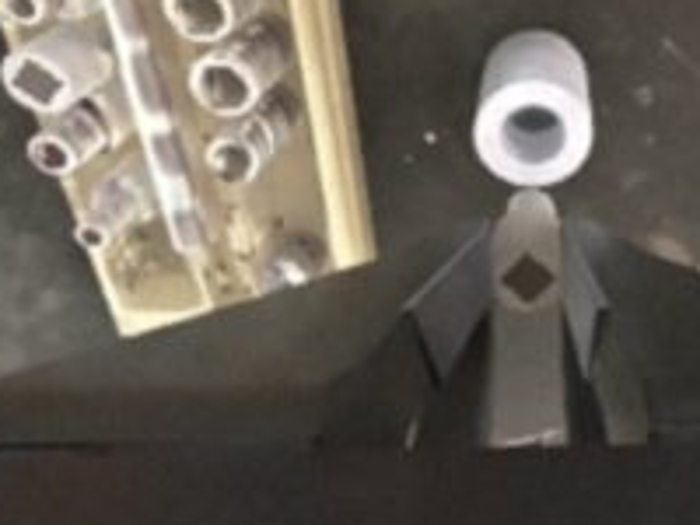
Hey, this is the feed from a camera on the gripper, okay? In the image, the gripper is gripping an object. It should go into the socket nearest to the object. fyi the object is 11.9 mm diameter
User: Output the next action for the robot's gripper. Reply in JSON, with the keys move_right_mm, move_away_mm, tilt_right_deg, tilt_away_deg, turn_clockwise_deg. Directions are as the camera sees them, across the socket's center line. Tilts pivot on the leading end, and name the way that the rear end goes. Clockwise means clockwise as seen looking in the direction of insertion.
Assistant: {"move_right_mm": -0.2, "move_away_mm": -6.0, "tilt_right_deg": 0, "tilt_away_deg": 7, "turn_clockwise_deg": 0}
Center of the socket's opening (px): (532, 135)
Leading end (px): (531, 209)
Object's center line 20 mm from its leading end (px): (528, 262)
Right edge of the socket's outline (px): (566, 137)
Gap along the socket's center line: 18.1 mm
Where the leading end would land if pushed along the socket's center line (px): (532, 162)
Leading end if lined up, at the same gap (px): (531, 180)
